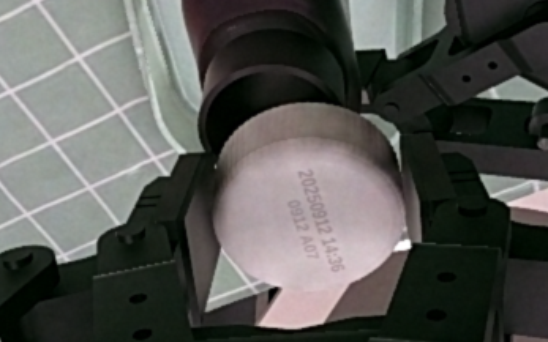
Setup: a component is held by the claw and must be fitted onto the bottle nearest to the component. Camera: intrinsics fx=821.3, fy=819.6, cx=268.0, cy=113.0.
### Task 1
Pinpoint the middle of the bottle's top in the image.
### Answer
[271, 129]
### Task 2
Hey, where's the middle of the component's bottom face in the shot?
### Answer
[307, 178]
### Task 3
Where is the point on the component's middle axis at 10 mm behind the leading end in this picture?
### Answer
[308, 207]
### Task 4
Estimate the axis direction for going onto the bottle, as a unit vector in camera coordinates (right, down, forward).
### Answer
[0.04, -0.55, 0.84]
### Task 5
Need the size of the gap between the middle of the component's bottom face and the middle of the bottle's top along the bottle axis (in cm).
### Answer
1.08
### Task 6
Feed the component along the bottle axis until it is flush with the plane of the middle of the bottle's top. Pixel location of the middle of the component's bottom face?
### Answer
[307, 150]
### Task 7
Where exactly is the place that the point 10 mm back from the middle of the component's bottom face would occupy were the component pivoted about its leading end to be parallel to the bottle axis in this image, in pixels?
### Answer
[307, 207]
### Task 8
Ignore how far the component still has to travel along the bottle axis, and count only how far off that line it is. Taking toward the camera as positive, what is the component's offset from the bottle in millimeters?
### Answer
-5.9 mm
